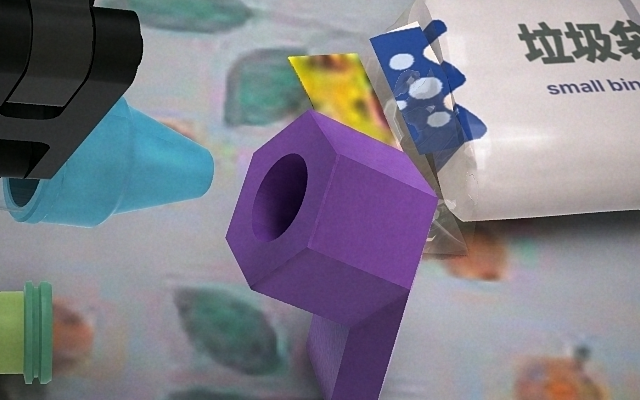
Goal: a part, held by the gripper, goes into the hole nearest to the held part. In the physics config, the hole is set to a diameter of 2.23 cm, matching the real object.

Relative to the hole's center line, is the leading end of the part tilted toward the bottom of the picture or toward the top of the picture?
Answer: up
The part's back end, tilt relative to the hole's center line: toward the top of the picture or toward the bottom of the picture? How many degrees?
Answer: down, 13°
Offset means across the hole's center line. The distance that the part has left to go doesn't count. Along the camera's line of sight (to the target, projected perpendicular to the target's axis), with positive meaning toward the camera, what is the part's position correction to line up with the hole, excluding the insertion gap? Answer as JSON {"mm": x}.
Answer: {"mm": -2}
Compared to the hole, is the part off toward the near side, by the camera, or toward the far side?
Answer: Toward the near side, 2 mm.
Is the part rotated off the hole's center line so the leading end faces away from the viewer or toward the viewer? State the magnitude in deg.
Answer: toward, 1°
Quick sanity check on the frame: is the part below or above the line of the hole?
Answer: Below
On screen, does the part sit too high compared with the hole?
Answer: No
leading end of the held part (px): (204, 173)
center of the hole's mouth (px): (279, 197)
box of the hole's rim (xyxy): [251, 153, 307, 242]
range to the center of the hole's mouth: 38.1 cm
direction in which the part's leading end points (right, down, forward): [0.87, 0.13, 0.48]
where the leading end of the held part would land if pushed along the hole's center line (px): (280, 205)
